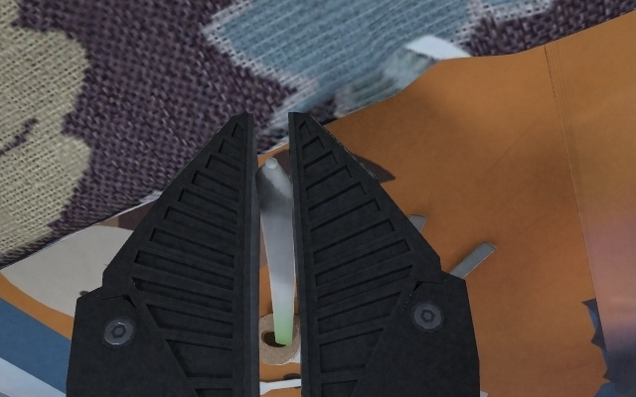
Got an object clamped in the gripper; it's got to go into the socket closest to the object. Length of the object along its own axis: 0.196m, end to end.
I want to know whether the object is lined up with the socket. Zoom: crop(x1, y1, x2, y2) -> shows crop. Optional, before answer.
crop(250, 297, 350, 397)
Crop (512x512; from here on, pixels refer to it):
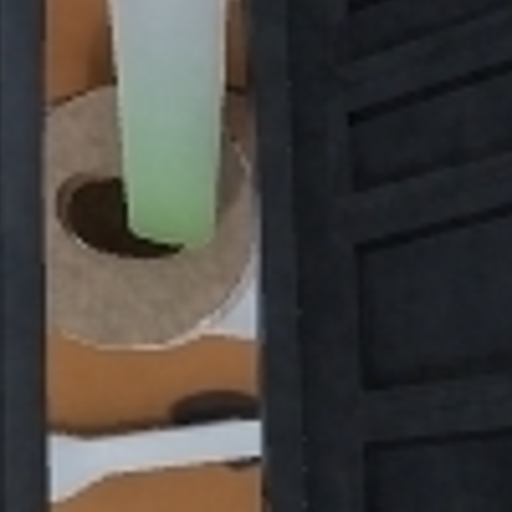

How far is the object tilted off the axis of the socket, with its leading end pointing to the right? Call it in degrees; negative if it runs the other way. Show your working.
Leading end at (171, 231)
50 mm back along its center line: (164, 124)
If it were straight, that would be at (136, 207)
The difference has a component of 26.1 px to the right
At about 12.01 px/mm, that's 26.1 / 12.01 = 2.2 mm
Its tail end leans asin(2.2 / 50) = 3° that way, so its leading end points to the left
Final answer: -3

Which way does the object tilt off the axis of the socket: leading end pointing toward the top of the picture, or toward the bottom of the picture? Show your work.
Leading end at (171, 231)
50 mm back along its center line: (164, 124)
If it were straight, that would be at (136, 207)
The difference has a component of 84.1 px toward the top of the picture
At about 12.17 px/mm, that's 84.1 / 12.17 = 6.9 mm
Its tail end leans asin(6.9 / 50) = 8° that way, so its leading end points toward the bottom of the picture
Final answer: Down

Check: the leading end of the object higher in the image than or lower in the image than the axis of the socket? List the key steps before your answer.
Leading end at (171, 231), socket at (125, 214)
Gap along the axis ≈ 1.4 mm
Pushed straight in, it lands at (172, 232)
Its miss has a component of 17.5 px toward the bottom of the picture
Scale that way ≈ 10.23 px/mm
Offset = 17.5 / 10.23 = 1.7 mm
Final answer: Lower

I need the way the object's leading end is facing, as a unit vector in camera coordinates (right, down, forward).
[-0.04, 0.41, 0.91]
